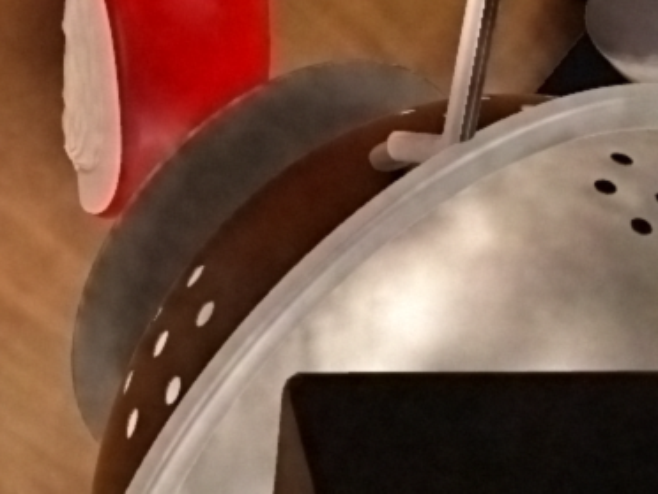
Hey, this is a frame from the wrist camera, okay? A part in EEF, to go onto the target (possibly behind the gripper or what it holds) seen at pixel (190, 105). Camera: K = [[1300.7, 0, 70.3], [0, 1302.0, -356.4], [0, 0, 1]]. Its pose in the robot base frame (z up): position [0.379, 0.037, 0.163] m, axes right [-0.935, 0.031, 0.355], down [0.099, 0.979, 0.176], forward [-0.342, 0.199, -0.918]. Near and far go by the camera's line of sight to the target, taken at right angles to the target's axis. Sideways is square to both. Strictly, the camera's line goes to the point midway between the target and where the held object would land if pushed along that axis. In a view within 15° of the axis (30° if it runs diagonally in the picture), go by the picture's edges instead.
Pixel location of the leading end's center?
[283, 271]
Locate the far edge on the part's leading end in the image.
[378, 380]
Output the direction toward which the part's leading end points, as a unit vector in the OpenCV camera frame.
[-0.43, -0.26, 0.86]
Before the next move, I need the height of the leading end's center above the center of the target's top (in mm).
38.8
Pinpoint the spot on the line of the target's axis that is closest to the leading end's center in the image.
[323, 257]
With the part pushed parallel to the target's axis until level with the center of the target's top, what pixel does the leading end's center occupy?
[156, 115]
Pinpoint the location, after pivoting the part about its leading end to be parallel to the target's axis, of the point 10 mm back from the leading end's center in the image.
[326, 323]
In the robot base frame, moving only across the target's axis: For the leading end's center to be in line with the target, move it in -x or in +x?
-x
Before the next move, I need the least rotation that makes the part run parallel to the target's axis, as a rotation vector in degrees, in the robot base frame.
[6, 5, 0]
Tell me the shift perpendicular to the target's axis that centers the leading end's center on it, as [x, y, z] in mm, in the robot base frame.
[-5.8, -0.3, 0.0]
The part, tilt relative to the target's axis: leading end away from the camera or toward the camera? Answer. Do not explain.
toward
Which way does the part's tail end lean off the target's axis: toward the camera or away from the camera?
away
